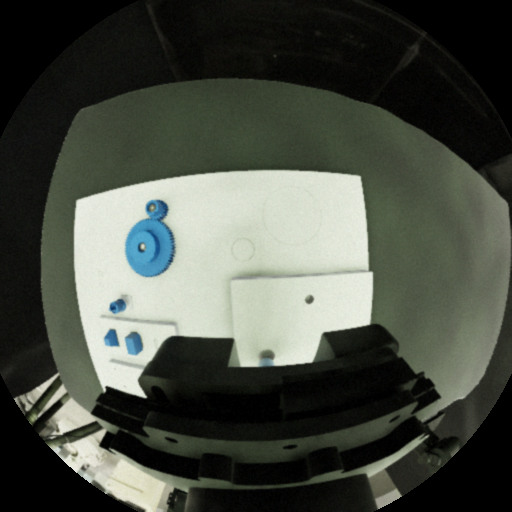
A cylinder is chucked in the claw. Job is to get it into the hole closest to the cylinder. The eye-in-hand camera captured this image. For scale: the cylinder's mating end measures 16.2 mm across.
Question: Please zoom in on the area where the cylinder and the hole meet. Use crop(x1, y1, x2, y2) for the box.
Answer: crop(210, 300, 310, 400)
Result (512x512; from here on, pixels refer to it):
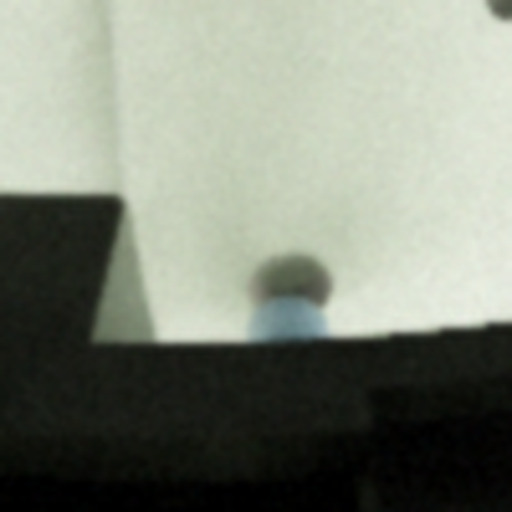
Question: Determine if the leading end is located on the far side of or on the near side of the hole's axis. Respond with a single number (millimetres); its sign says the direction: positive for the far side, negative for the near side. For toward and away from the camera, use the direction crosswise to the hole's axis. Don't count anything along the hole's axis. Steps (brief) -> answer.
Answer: Leading end at (287, 334), hole at (290, 288)
Gap along the axis ≈ 14.4 mm
Pushed straight in, it lands at (282, 297)
Its miss has a component of 7.2 px to the far side
Scale that way ≈ 4.09 px/mm
Offset = 7.2 / 4.09 = 1.8 mm
Answer: 1.8
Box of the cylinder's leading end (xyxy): [244, 295, 330, 372]
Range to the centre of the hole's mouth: 20.8 cm
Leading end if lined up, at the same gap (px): (295, 325)
